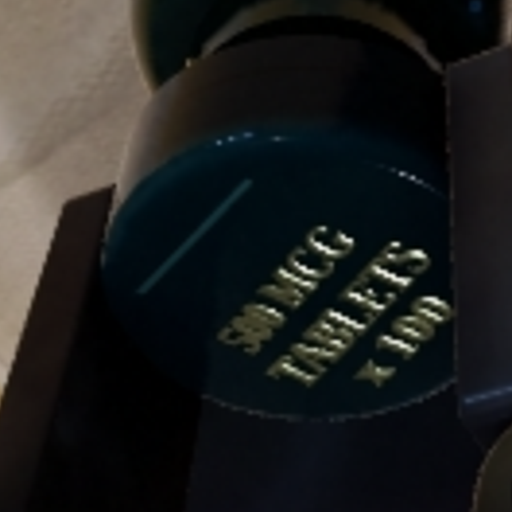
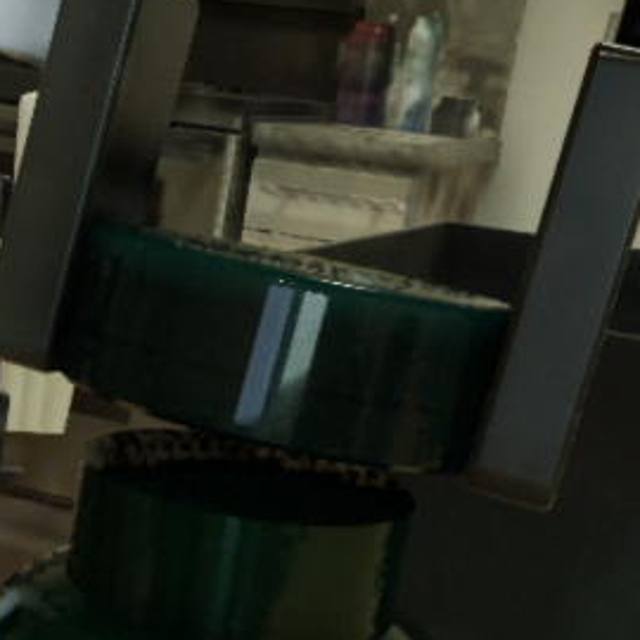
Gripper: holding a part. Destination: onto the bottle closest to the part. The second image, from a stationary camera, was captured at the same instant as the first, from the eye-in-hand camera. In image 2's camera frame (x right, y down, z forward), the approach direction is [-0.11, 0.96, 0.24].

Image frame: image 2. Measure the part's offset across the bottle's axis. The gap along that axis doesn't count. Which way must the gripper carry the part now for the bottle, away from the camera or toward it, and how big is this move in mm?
Toward the camera, 1 mm.
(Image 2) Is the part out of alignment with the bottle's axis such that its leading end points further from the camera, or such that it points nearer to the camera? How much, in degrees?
nearer, 4 degrees
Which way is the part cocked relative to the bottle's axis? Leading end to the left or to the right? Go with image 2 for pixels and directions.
left
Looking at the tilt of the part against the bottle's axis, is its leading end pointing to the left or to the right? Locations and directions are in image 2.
left
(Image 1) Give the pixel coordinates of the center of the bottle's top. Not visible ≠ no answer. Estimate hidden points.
(315, 136)
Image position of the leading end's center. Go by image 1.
(313, 182)
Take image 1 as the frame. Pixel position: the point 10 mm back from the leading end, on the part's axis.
(309, 260)
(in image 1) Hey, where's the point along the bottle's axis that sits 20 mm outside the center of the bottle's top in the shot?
(309, 273)
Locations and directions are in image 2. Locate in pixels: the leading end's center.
(267, 414)
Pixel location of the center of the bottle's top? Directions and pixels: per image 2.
(245, 472)
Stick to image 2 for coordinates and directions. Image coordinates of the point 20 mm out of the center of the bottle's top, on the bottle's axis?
(281, 258)
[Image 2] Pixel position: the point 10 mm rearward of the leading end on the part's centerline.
(292, 308)
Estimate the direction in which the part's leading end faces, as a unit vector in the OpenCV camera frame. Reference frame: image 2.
[-0.19, 0.96, 0.18]
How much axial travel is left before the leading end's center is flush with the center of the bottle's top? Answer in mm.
5 mm
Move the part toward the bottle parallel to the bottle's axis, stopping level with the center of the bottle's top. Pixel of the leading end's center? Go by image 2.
(257, 471)
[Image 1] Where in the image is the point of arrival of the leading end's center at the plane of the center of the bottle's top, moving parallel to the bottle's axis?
(314, 149)
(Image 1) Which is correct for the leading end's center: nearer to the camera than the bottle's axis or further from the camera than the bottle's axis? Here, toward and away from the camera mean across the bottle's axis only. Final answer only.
further
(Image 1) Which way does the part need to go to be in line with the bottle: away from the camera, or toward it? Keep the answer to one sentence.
It needs to go toward the camera.
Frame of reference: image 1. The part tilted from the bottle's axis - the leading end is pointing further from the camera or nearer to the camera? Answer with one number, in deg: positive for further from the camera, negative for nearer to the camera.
-6
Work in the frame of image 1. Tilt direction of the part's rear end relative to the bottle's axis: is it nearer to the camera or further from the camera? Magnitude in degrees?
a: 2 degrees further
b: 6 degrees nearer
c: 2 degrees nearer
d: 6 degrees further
d
